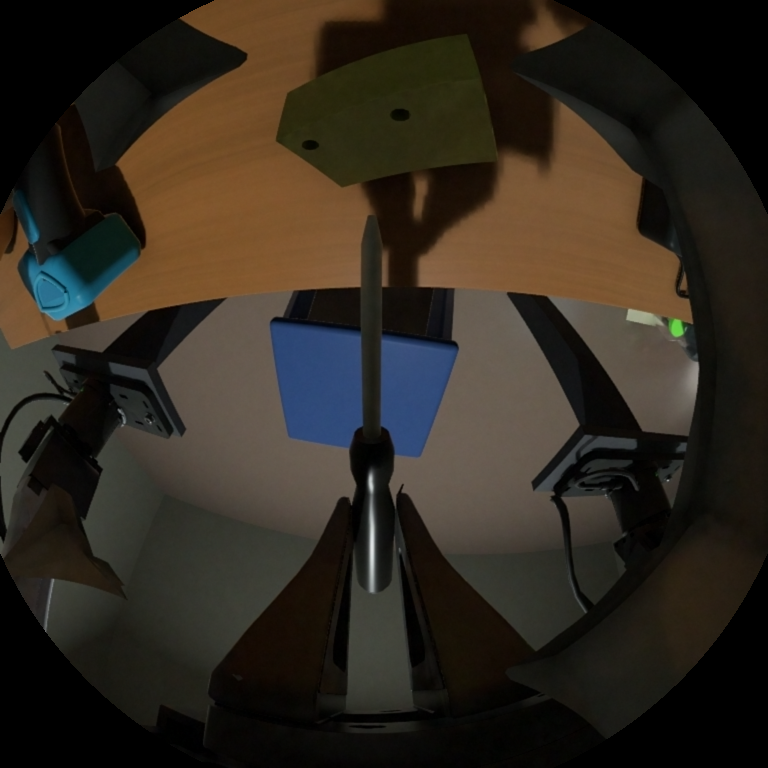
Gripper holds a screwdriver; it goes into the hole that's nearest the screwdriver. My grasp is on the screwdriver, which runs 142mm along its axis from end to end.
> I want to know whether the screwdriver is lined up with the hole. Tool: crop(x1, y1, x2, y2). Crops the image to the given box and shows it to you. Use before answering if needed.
crop(230, 30, 570, 370)
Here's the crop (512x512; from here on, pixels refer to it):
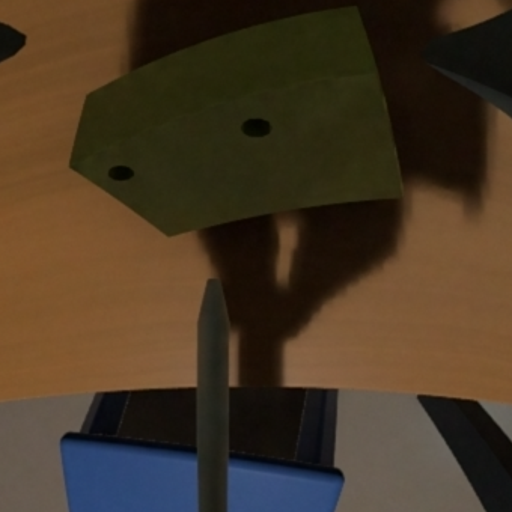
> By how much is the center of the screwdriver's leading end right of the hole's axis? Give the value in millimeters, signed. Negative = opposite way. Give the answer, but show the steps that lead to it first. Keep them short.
Leading end at (213, 279), hole at (256, 128)
Gap along the axis ≈ 33.5 mm
Pushed straight in, it lands at (218, 128)
Its miss has a component of 38.2 px left
Scale that way ≈ 5.71 px/mm
Offset = 38.2 / 5.71 = 6.7 mm
Answer: -6.7
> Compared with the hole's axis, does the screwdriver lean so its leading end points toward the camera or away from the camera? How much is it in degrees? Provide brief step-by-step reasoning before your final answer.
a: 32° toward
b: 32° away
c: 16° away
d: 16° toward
If it were straight, the screwdriver would be seen about 64° from end-on
It's seen about 80° from end-on
Its tail end leans 80 - 64 = 16° away from the camera, so its leading end points toward the camera
Answer: d
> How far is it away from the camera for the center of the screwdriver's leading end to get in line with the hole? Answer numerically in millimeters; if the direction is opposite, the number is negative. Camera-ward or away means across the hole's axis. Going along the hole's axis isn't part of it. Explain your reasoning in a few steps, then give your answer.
Leading end at (213, 279), hole at (256, 128)
Gap along the axis ≈ 33.5 mm
Pushed straight in, it lands at (218, 128)
Its miss has a component of 0.7 px away from the camera
Scale that way ≈ 3.52 px/mm
Offset = 0.7 / 3.52 = 0.2 mm
Answer: -0.2
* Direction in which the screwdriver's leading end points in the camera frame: [0.01, -0.92, -0.39]
